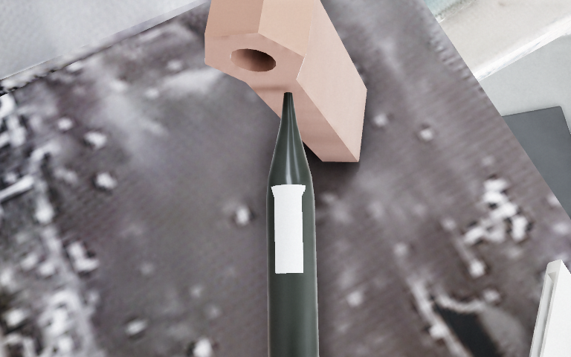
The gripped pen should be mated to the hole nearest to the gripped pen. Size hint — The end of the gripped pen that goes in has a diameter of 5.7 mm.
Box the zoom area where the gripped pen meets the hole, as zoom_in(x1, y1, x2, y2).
zoom_in(170, 0, 460, 290)
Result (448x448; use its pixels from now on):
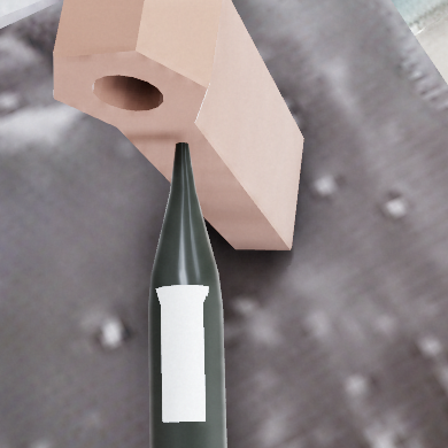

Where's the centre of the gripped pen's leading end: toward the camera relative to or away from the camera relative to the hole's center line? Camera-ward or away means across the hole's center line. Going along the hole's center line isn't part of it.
Away

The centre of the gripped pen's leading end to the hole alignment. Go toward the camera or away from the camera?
Toward

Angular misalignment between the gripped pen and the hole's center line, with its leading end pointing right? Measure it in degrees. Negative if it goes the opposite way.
-10

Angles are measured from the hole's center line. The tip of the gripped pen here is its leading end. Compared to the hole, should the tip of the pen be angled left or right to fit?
Right.

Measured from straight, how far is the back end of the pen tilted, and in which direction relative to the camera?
5°, away from the camera

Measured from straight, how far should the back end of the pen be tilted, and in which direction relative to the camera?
5°, toward the camera

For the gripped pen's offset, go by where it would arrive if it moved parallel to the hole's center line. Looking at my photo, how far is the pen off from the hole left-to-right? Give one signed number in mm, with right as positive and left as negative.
+7 mm

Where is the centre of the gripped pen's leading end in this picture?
(182, 144)

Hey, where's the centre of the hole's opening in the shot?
(127, 93)

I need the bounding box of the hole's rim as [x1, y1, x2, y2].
[91, 75, 163, 110]

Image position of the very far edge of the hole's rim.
(126, 110)

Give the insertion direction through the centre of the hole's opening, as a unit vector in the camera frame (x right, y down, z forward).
[0.14, -0.95, 0.27]

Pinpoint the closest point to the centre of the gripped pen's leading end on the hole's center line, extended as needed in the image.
(125, 104)

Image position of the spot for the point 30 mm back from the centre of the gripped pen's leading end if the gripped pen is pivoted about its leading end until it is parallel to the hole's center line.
(144, 390)
